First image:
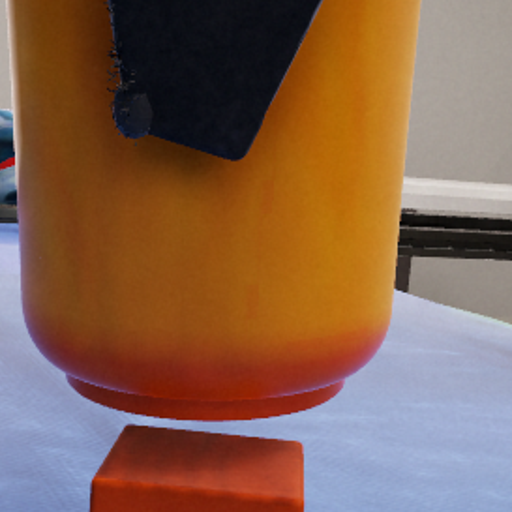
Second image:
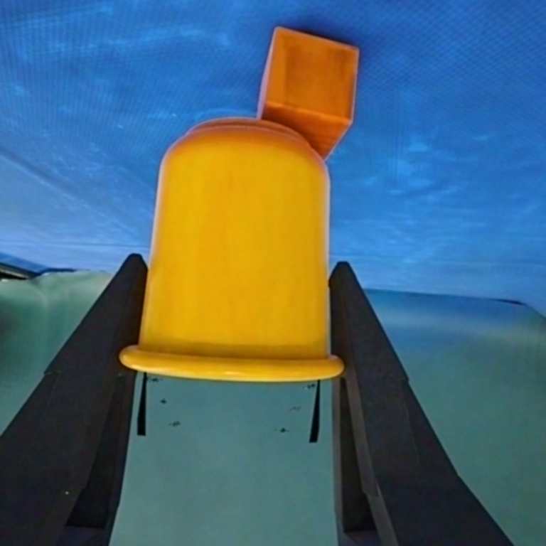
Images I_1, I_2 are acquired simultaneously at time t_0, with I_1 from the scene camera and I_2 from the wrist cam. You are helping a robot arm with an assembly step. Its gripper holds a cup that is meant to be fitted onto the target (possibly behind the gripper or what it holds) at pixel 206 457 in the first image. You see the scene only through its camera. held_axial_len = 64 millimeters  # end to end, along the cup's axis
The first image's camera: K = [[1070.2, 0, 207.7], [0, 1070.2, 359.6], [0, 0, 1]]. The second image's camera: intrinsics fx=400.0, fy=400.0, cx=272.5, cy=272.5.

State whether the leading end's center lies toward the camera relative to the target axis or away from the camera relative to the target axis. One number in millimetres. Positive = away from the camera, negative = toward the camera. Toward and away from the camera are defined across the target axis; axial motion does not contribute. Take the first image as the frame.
15

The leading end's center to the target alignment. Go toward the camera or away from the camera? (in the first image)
Toward

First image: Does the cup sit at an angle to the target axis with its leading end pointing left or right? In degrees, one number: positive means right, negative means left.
3

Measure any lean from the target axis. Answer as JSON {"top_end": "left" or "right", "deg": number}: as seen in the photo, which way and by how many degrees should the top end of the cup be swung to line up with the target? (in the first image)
{"top_end": "right", "deg": 3}

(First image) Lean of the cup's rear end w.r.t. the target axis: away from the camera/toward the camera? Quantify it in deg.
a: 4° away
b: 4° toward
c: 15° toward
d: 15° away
b

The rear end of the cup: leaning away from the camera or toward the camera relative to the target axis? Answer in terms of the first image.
Toward
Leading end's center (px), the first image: (205, 376)
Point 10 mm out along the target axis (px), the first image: (212, 379)
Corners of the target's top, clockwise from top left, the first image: (123, 421), (305, 439), (307, 501), (87, 478)
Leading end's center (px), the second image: (248, 150)
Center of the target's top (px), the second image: (298, 135)
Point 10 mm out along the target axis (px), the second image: (295, 165)
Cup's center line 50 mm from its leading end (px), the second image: (237, 316)
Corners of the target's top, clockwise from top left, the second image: (264, 102), (353, 122), (325, 162), (251, 147)
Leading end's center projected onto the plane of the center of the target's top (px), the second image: (251, 128)
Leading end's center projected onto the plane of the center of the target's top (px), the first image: (201, 425)
